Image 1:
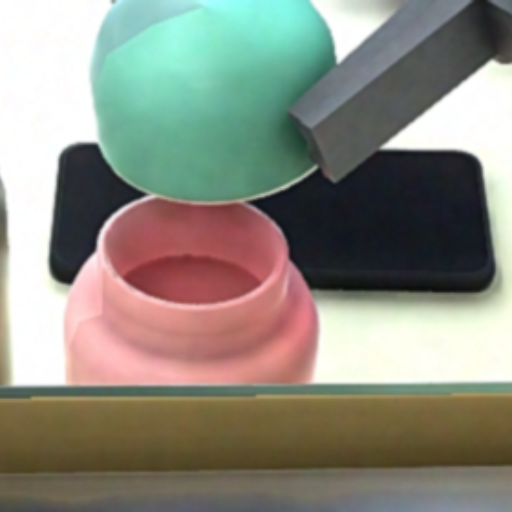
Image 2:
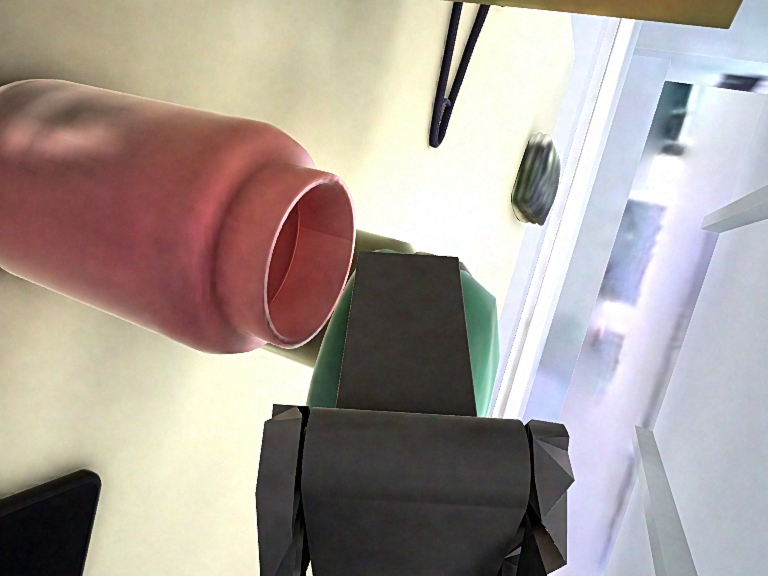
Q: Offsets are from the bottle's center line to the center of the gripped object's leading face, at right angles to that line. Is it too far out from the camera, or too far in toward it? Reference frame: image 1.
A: Too far out from the camera, 26 mm.

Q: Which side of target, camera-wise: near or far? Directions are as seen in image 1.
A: Far.

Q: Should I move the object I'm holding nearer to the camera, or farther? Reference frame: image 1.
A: I should move it nearer.

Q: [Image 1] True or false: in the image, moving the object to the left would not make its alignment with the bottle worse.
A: True

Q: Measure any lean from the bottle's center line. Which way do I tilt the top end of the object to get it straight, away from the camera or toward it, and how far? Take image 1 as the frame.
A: Away from the camera, 2 degrees

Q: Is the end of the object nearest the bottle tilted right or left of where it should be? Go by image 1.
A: right
